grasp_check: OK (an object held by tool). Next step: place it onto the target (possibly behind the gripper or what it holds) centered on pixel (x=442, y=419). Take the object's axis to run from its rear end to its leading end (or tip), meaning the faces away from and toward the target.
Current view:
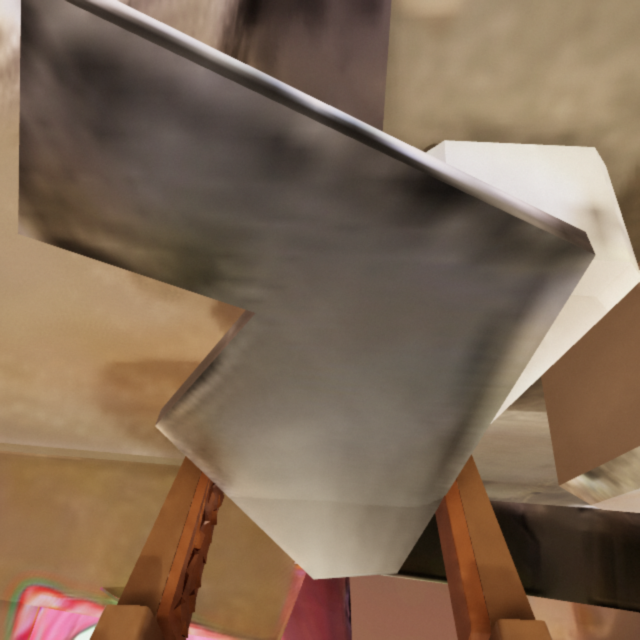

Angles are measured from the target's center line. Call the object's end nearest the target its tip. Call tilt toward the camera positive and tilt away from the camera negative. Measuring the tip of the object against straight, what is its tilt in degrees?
-9°
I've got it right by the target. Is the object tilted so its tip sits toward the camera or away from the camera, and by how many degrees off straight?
Tip away from the camera, 9°
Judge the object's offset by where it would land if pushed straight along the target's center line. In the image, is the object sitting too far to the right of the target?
No
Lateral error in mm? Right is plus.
-31.4 mm
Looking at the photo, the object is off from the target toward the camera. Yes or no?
Yes
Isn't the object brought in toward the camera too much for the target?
Yes
